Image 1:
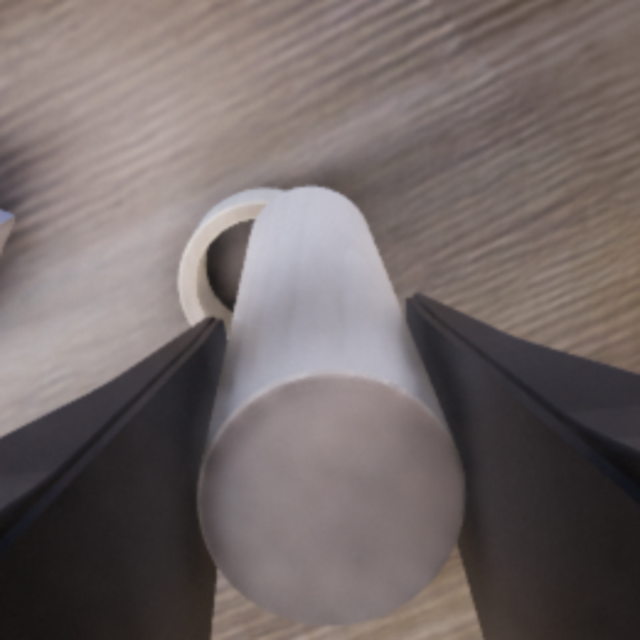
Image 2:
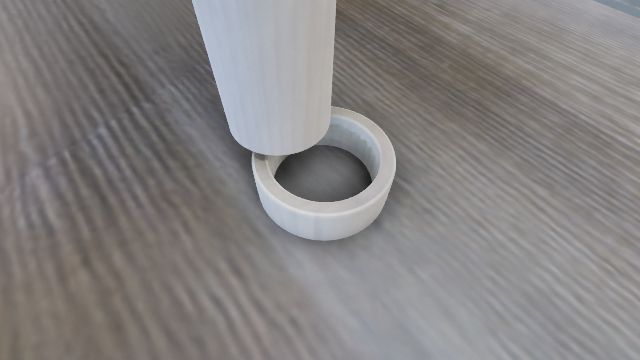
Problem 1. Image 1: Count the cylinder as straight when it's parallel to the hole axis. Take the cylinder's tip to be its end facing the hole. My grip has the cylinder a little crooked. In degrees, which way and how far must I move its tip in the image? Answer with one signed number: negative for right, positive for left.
-2°
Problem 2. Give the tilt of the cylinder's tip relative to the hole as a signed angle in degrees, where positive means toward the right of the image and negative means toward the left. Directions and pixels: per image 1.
-2°
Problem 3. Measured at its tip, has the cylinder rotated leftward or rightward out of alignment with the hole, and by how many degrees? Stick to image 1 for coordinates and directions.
Leftward, 2°
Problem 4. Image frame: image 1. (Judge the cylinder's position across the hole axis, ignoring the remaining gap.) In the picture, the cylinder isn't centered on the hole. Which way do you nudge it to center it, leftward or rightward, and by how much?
Leftward, 11.2 mm
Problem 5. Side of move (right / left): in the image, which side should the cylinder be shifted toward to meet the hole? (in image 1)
Left
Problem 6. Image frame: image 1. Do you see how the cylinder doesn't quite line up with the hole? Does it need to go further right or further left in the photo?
It needs to go further left.
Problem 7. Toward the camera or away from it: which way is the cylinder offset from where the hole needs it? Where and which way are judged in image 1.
Toward
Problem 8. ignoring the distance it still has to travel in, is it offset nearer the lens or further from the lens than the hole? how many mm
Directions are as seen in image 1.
nearer the lens, 12.1 mm
